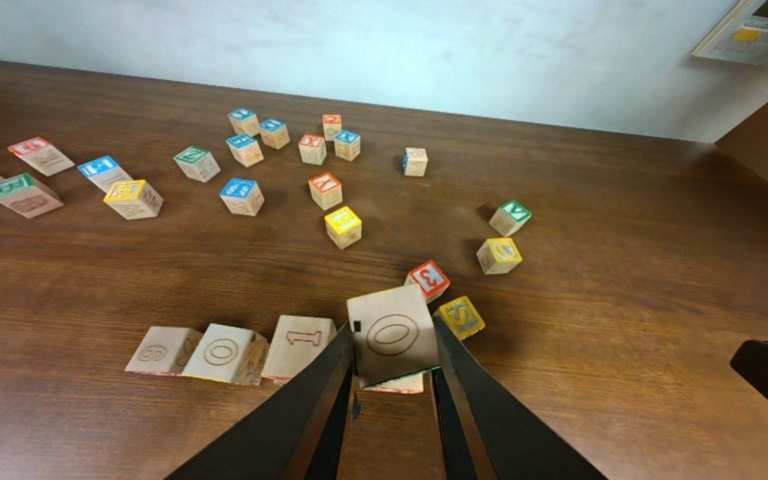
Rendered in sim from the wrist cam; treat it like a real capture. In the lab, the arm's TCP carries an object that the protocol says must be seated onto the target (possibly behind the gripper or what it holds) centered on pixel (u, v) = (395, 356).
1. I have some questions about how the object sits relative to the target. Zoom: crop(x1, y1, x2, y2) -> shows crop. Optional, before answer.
crop(310, 260, 470, 420)
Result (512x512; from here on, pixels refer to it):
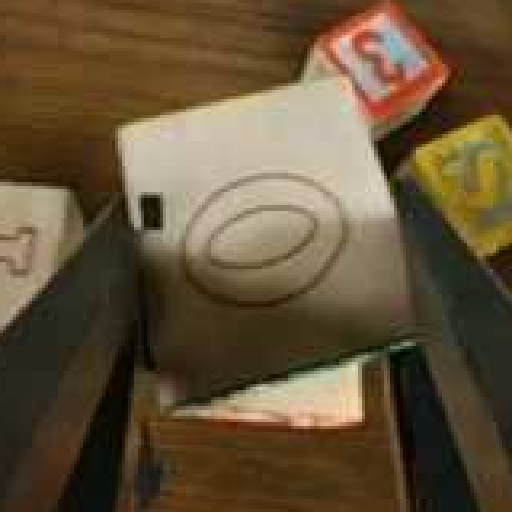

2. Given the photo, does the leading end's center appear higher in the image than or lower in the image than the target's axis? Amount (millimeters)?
2.6 mm higher

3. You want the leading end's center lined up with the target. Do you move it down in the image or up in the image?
Down

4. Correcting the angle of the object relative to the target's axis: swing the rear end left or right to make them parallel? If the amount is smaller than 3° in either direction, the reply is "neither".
Right

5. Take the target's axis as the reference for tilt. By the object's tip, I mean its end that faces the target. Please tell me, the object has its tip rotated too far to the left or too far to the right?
Too far to the right.

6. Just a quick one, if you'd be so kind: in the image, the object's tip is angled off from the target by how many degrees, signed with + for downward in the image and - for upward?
-2°

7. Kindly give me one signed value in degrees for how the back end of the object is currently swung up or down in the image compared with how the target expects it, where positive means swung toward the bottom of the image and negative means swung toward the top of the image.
+2°

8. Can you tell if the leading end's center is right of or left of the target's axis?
Left

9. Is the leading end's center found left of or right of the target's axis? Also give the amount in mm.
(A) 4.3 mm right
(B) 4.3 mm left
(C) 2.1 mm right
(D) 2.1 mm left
B

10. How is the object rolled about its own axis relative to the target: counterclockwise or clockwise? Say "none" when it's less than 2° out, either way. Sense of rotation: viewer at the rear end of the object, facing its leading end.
Counterclockwise

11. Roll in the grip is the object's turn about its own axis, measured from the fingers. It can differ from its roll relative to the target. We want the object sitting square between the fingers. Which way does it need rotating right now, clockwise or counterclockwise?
It needs rotating clockwise, by 15°.
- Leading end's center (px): [260, 266]
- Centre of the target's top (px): [272, 307]
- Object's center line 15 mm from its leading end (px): [263, 246]
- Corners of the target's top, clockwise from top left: [194, 207], [355, 221], [362, 422], [175, 408]
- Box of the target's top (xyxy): [175, 207, 362, 422]
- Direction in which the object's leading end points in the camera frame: [0.01, 0.55, 0.83]
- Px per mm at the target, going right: 5.9
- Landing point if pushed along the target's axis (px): [247, 290]
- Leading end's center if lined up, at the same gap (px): [290, 285]
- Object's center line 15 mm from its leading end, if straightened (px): [273, 242]
